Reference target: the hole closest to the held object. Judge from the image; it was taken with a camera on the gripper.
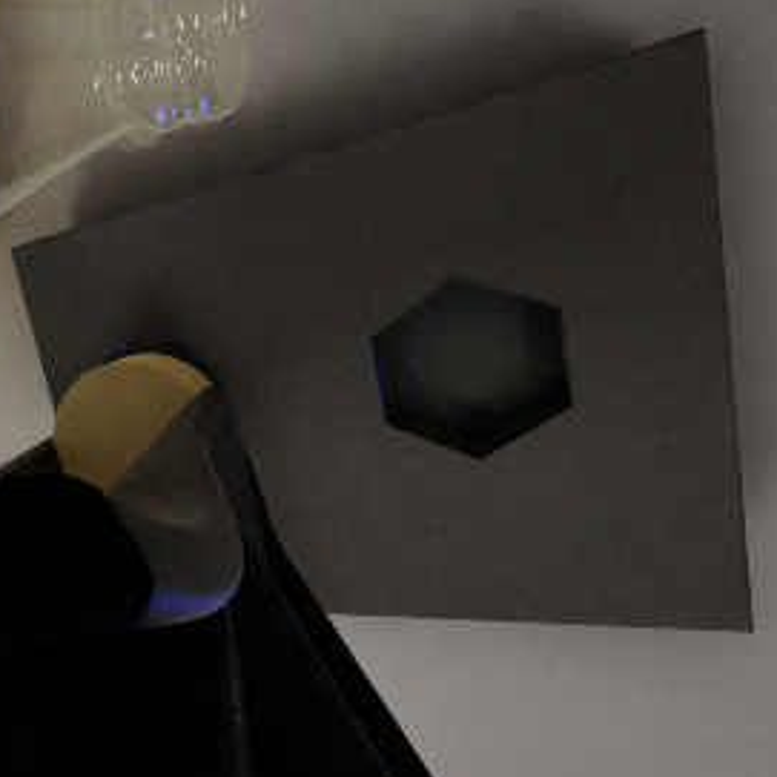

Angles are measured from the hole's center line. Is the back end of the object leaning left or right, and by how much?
Right, 7°

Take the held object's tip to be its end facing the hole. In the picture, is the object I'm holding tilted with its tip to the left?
Yes

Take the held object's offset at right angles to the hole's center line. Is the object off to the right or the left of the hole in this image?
The right

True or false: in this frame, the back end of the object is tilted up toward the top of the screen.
True

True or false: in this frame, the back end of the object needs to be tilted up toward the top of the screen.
False

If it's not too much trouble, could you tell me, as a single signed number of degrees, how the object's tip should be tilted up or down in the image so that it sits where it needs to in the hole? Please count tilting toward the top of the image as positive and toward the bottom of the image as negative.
+7°
